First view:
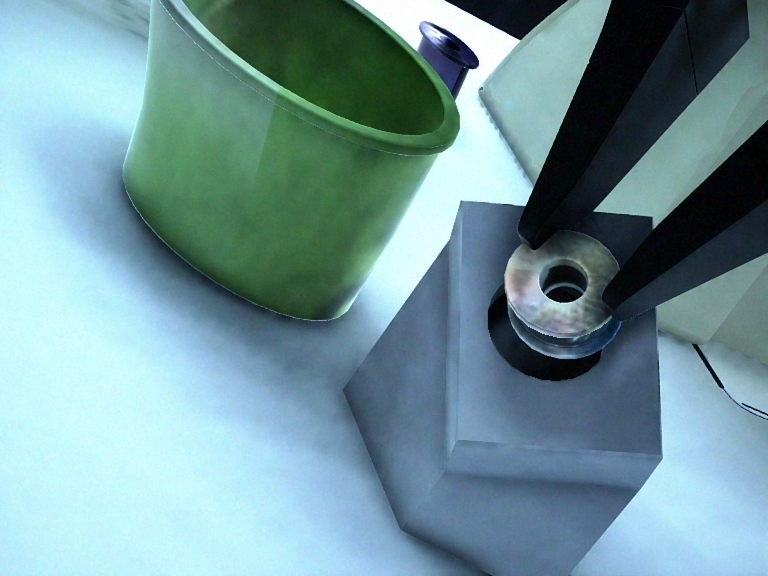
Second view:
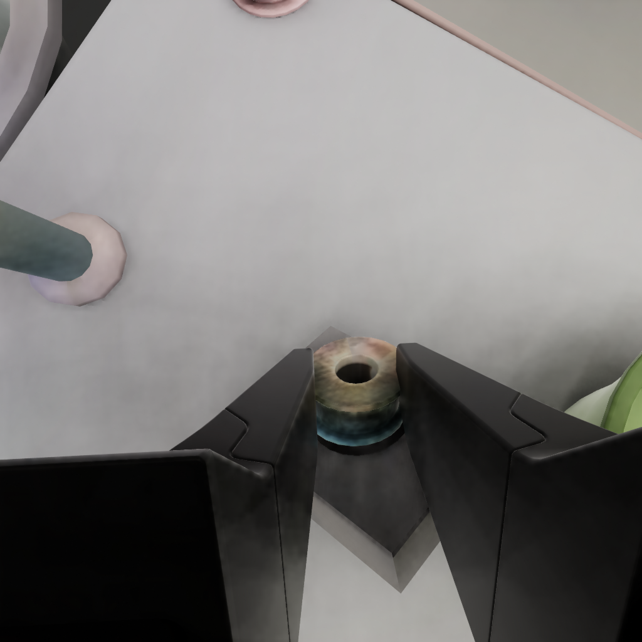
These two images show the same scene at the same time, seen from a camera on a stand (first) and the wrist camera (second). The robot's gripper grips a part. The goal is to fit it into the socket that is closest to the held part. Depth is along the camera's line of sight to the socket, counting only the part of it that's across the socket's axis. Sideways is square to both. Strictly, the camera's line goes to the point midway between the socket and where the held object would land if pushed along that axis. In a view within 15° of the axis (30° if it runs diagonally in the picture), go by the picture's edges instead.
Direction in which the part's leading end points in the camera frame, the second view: [0.09, 0.80, 0.59]
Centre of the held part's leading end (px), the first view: [564, 307]
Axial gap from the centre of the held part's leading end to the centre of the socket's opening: 4.8 mm
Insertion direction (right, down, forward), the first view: [-0.10, 0.44, 0.89]
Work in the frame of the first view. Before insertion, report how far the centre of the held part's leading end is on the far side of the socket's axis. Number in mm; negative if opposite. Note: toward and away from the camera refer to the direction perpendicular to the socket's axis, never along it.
+2.4
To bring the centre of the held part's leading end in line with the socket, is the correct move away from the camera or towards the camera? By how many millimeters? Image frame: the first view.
2.4 mm towards
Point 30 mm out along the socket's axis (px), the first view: [580, 253]
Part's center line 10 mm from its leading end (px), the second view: [353, 374]
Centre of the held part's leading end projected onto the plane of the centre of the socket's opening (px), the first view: [560, 317]
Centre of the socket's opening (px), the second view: [360, 410]
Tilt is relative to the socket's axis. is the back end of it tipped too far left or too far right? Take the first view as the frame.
left
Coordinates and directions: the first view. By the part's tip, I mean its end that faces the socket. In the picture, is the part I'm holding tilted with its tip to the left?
No
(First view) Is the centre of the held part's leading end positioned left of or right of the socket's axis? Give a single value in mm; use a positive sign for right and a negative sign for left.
+1.6
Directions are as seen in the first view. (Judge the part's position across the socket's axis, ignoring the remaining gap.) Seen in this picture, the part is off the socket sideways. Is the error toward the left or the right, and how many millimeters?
Toward the right, 1.6 mm
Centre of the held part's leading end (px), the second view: [355, 407]
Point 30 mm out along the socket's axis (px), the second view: [339, 316]
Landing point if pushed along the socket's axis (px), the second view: [358, 420]
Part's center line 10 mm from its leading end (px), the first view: [568, 284]
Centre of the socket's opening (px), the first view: [548, 324]
